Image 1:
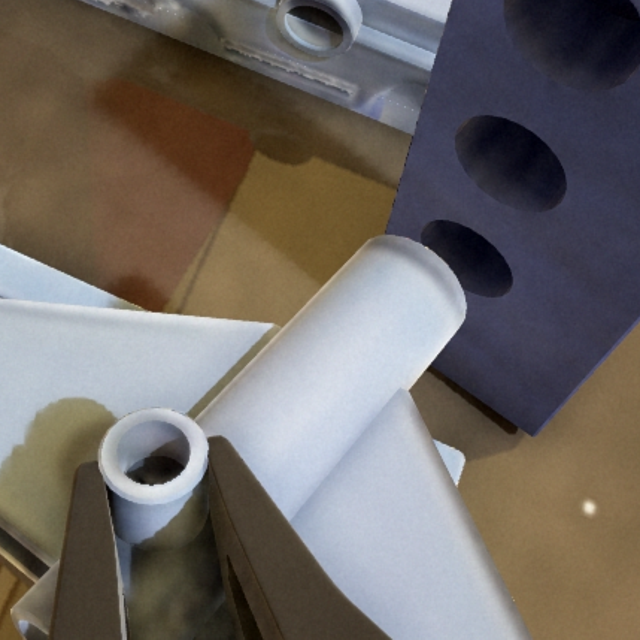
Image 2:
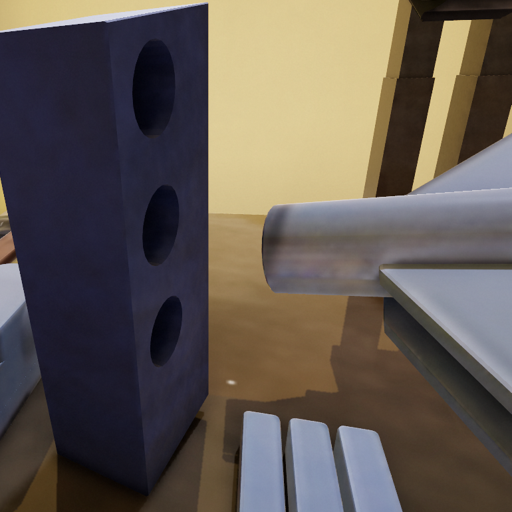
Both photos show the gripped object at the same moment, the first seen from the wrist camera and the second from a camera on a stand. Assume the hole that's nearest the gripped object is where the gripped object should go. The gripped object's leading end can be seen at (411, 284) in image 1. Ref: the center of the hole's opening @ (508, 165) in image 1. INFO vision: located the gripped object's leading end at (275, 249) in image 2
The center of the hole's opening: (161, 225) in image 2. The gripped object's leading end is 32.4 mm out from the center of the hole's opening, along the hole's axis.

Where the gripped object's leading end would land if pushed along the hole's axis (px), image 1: (505, 170)

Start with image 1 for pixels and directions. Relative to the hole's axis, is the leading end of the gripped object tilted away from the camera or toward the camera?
Away

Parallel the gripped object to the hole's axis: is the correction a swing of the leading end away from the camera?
No
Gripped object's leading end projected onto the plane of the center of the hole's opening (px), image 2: (162, 232)
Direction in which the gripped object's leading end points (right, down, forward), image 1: [0.62, -0.59, 0.52]

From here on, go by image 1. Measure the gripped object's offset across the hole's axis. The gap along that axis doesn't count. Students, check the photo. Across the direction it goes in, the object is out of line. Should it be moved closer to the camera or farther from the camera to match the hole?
Closer

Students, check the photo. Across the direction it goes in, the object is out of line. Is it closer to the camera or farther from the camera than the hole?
Farther
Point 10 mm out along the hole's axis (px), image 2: (194, 230)
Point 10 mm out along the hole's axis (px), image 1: (480, 199)

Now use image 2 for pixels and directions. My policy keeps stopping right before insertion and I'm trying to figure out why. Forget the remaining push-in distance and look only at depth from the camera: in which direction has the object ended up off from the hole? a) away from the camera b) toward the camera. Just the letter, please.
a
